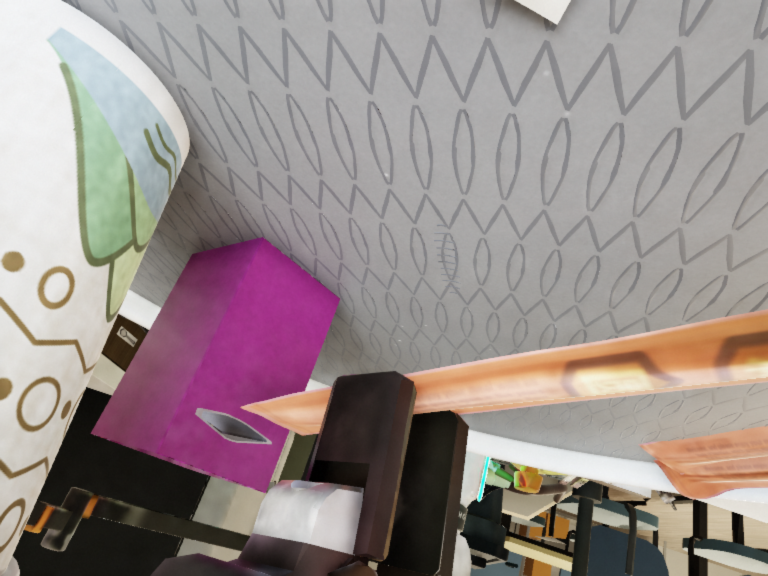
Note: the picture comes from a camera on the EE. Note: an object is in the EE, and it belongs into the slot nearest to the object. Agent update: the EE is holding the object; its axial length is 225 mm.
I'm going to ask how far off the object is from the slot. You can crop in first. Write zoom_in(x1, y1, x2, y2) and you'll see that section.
zoom_in(110, 166, 520, 576)
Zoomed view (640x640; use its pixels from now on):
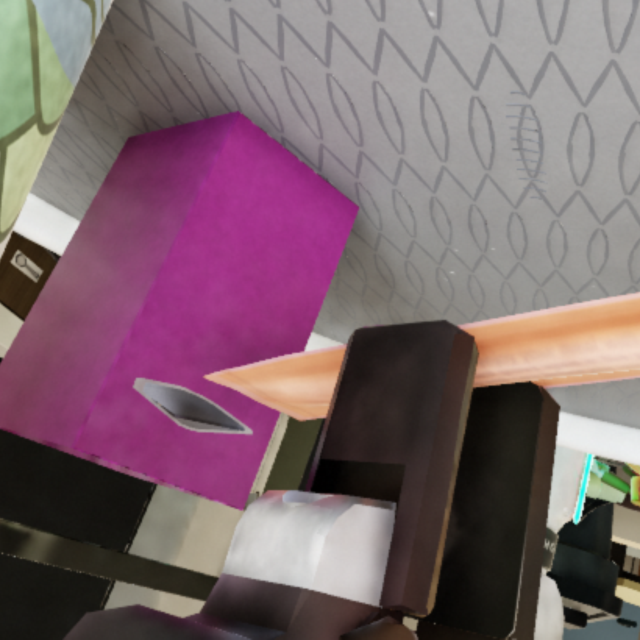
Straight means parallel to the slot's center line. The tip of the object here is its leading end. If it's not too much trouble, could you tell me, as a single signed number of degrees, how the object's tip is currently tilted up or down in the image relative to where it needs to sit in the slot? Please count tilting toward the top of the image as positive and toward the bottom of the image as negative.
-11.1°
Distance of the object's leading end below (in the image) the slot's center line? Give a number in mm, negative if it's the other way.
-4.6
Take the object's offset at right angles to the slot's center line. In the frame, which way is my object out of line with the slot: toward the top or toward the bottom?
top
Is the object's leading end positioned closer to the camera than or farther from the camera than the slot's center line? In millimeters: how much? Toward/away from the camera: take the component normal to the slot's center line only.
Closer, 2.1 mm
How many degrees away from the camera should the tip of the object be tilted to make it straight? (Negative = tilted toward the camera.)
2.1°
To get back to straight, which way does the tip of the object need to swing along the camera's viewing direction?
Away from the camera
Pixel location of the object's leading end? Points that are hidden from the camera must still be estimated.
(253, 398)
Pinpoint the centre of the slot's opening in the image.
(195, 412)
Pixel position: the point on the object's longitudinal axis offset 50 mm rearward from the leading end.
(462, 368)
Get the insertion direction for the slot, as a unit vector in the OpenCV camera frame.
[-0.76, 0.08, 0.65]
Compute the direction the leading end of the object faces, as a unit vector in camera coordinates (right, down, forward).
[-0.80, 0.25, 0.55]
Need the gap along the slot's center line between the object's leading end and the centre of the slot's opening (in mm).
21.2 mm
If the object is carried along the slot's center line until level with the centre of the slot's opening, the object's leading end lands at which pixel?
(193, 389)
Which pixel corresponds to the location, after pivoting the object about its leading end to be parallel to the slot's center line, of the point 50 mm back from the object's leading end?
(451, 429)
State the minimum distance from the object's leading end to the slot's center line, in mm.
5.0 mm
